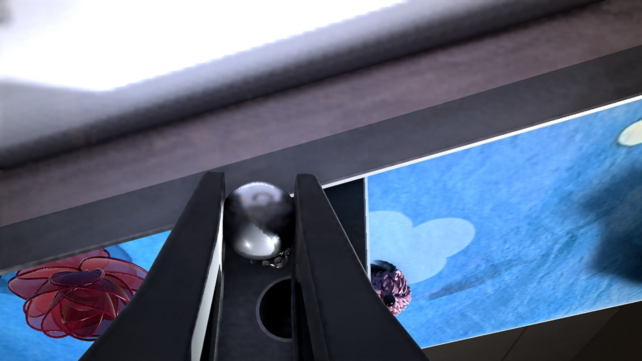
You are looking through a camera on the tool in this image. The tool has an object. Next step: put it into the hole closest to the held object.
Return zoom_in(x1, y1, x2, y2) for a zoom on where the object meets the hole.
zoom_in(110, 81, 390, 361)
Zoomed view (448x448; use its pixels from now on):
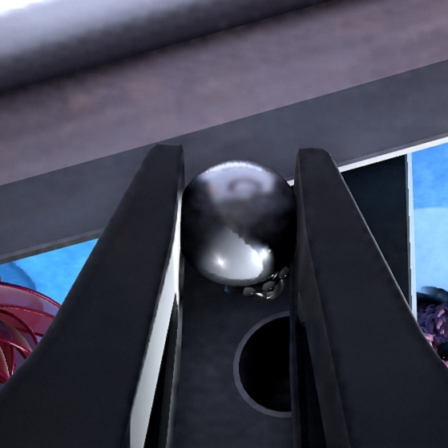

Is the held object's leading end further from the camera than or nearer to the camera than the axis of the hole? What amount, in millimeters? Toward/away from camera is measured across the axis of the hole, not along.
nearer, 3 mm

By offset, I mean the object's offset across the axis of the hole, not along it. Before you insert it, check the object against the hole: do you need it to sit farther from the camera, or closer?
Farther

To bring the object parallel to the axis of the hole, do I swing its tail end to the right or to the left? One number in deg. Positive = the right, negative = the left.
+1.3

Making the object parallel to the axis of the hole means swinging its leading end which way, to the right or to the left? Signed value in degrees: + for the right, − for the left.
-1.3

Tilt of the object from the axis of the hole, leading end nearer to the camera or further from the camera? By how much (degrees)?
nearer, 0.9°

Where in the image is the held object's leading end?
(268, 297)

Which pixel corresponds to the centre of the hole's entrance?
(289, 362)

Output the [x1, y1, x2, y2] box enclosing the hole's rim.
[238, 315, 341, 411]

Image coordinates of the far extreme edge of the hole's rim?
(274, 319)

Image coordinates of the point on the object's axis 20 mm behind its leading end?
(230, 202)

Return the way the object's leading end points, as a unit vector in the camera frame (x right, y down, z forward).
[0.14, 0.60, 0.78]

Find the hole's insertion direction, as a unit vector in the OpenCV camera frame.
[0.12, 0.60, 0.79]

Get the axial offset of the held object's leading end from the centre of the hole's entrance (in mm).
23 mm

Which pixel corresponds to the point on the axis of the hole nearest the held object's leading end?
(260, 279)

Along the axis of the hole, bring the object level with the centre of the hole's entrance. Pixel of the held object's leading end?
(297, 378)
